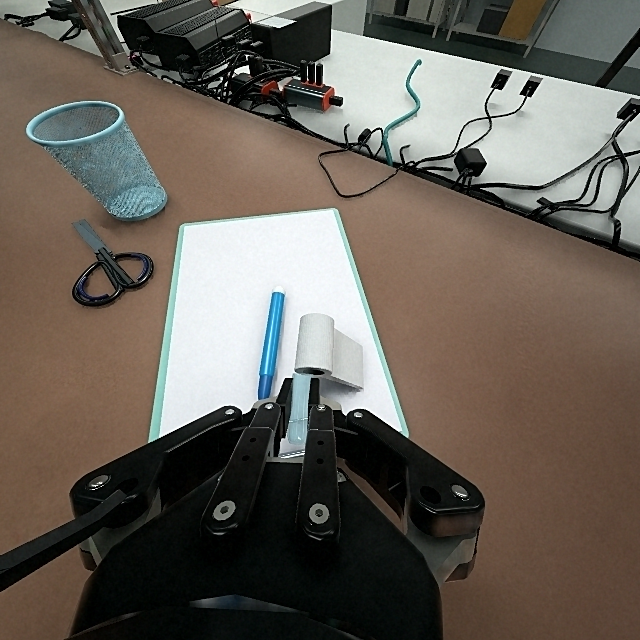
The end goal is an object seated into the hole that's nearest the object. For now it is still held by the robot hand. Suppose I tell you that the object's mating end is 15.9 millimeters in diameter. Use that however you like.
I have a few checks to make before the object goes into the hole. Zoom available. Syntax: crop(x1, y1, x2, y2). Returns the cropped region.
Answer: crop(250, 350, 370, 470)
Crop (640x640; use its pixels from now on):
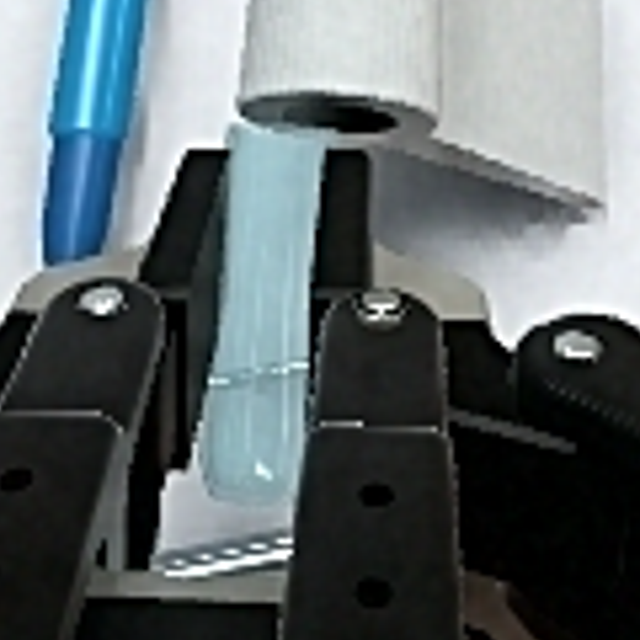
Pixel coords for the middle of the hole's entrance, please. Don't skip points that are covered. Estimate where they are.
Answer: (337, 119)
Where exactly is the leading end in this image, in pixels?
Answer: (284, 129)
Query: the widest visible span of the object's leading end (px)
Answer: 113
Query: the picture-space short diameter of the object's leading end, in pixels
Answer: 9
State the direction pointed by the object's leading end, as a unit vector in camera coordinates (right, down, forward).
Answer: [0.05, -0.95, 0.32]
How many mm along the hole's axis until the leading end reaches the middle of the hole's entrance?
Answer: 2.0 mm
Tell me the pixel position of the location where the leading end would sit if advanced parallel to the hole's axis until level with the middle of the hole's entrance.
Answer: (285, 115)
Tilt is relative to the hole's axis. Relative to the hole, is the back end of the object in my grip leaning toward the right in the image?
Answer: Yes
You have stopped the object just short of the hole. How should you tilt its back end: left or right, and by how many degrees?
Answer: Left, 2°
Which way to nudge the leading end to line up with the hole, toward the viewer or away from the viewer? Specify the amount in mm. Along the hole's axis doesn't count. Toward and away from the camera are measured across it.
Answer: Hard to tell from this view: probably between 10.0 mm toward and 4.0 mm away. I'd look again from closer, or from another side.
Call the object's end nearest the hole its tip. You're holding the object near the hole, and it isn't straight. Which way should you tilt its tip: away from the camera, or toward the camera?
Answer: away
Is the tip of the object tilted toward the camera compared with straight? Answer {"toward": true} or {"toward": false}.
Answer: {"toward": true}
